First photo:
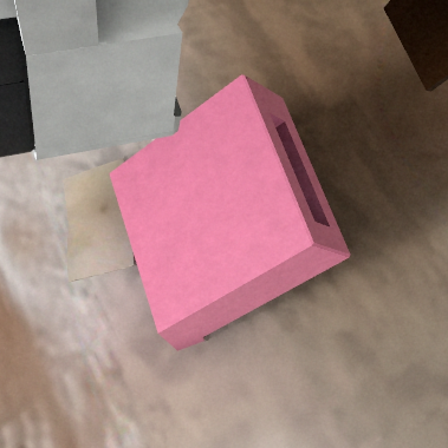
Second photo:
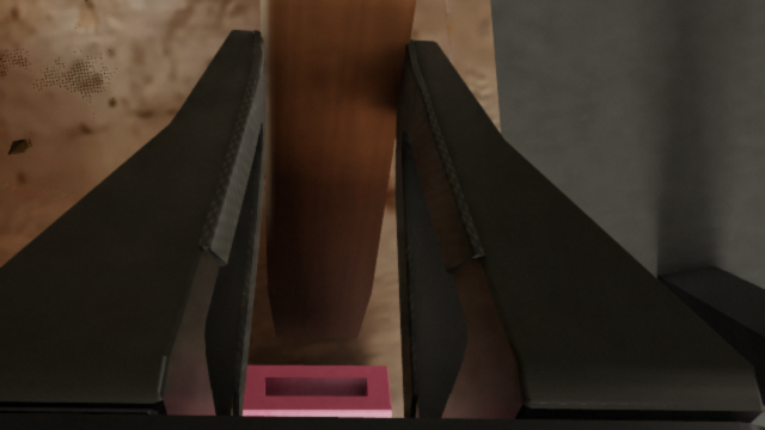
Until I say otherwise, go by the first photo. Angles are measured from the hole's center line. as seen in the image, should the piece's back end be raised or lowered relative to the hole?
it should be lowered.
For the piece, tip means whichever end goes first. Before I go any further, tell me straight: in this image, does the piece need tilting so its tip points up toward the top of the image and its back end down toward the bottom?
Yes
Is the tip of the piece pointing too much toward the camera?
No
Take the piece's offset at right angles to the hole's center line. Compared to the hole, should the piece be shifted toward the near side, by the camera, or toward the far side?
Toward the far side, 13 mm.
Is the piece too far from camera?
No
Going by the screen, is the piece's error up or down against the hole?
The error is up on the screen.
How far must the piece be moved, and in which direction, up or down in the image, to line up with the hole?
8 mm down
